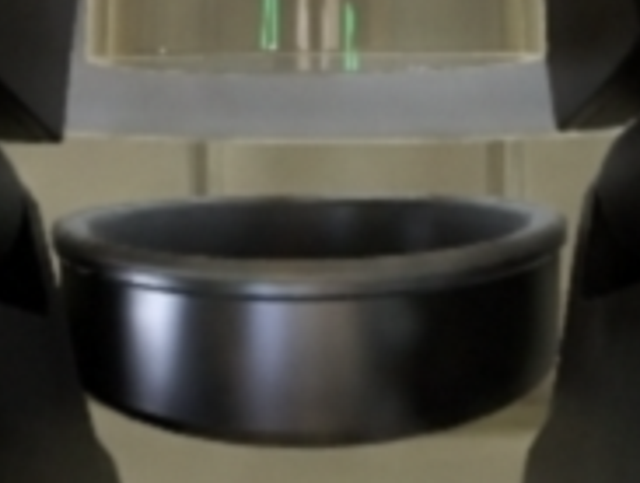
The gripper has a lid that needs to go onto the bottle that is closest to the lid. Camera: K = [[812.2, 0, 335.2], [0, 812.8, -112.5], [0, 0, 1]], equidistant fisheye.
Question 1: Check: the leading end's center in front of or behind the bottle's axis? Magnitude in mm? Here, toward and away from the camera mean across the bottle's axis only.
Hard to tell from this view: somewhere between 18 mm in front and 11 mm behind. I'd look again from closer, or from another side.
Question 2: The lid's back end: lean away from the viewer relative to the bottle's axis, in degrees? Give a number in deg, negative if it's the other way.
-1
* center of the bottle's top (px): (316, 67)
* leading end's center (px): (308, 218)
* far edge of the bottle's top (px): (315, 74)
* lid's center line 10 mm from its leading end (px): (311, 322)
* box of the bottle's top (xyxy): [89, 52, 548, 74]
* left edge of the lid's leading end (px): (61, 211)
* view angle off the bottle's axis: 88 deg
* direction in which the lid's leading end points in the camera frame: [-0.02, -0.96, 0.27]
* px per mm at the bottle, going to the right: 11.7
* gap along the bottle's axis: 14 mm
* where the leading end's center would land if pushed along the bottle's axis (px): (306, 69)
